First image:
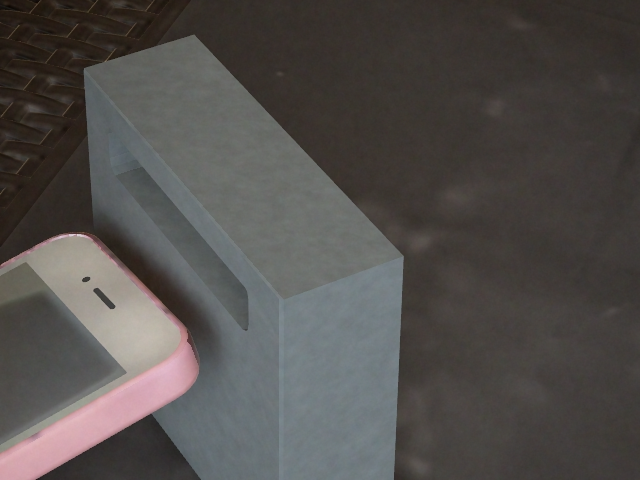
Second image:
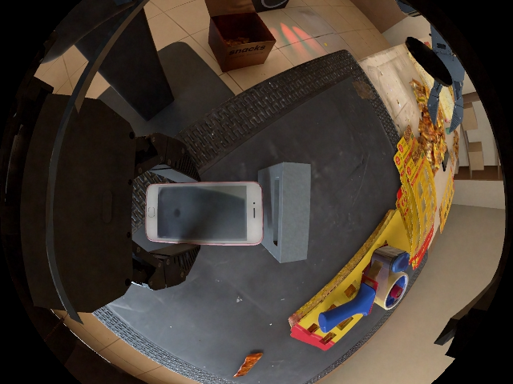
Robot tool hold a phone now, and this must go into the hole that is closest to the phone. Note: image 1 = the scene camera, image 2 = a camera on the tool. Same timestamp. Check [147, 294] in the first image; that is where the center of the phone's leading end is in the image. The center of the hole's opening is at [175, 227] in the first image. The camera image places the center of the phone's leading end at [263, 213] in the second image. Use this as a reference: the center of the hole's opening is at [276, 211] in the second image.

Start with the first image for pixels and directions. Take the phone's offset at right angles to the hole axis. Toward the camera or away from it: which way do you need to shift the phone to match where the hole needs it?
Toward

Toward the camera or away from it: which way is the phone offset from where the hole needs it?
Away

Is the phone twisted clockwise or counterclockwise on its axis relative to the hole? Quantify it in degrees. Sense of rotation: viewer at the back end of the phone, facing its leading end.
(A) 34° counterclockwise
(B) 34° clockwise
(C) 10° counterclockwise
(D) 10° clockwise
C

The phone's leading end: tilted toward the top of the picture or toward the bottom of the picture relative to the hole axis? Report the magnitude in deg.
up, 10°

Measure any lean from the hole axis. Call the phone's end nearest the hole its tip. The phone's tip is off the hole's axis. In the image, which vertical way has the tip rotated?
Up

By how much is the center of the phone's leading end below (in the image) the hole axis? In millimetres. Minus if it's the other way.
12.7

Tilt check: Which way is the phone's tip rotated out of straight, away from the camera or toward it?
The tip is rotated 7° toward the camera.

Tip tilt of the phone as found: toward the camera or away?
As found, the tip is tilted 7° toward the camera.
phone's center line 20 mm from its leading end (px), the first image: [73, 335]
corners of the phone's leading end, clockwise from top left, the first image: [90, 226], [194, 331], [208, 367], [104, 260]
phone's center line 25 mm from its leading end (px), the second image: [240, 213]
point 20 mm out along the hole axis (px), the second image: [257, 212]
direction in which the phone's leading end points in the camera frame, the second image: [1.00, -0.01, 0.05]
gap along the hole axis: 9.5 mm
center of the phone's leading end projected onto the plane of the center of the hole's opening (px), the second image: [271, 212]
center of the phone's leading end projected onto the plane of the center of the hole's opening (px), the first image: [183, 281]
